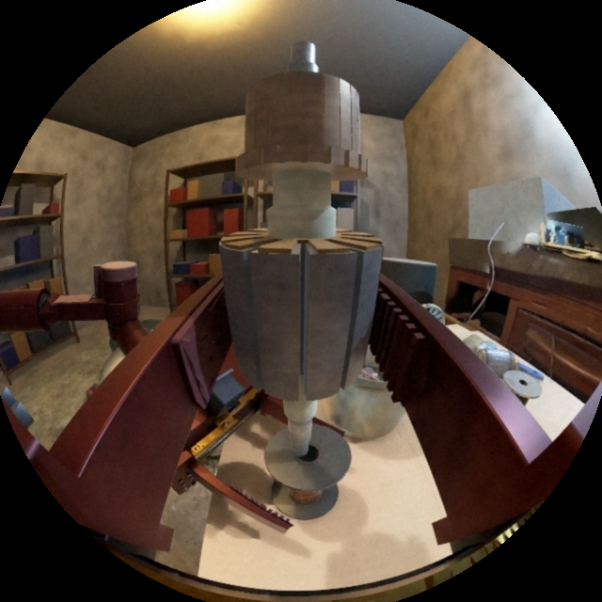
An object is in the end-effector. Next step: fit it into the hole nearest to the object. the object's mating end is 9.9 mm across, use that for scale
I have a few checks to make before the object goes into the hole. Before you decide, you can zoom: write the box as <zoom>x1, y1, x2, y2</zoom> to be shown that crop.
<zoom>240, 410, 340, 510</zoom>
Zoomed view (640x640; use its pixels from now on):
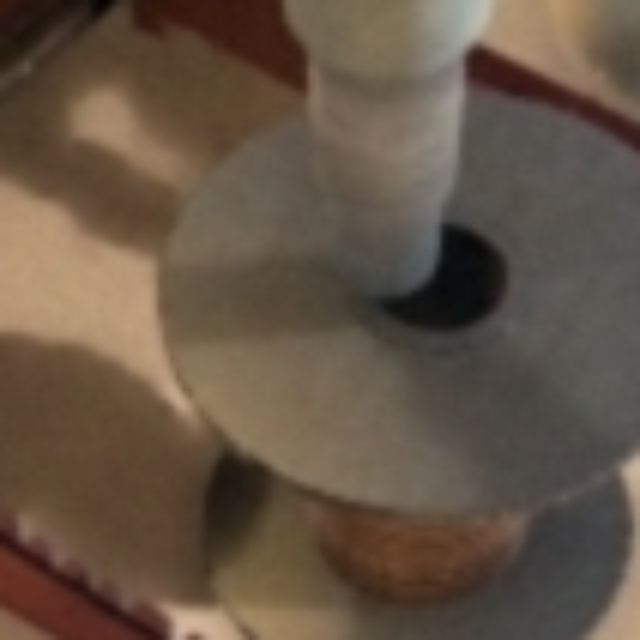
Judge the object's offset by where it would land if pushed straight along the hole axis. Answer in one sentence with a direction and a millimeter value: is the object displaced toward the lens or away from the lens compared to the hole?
It is displaced 2 mm toward the lens.
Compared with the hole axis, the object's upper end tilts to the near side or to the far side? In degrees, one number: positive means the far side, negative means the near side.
-10
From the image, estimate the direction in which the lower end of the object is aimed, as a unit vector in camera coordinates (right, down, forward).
[-0.01, 0.91, 0.42]
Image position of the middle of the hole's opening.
[438, 275]
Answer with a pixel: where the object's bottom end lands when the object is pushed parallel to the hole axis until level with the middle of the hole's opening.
[384, 288]
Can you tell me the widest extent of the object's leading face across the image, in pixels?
105 px
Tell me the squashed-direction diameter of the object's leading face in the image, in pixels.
87 px
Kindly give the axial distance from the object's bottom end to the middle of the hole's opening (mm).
6 mm
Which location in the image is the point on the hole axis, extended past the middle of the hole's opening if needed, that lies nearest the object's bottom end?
[440, 244]
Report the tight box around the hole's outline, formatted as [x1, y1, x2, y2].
[368, 223, 508, 329]
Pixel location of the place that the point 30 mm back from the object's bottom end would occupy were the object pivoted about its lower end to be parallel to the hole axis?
[390, 54]
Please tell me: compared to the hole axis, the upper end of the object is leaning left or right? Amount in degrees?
0°
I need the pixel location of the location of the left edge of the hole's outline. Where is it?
[368, 272]
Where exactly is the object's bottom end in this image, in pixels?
[384, 257]
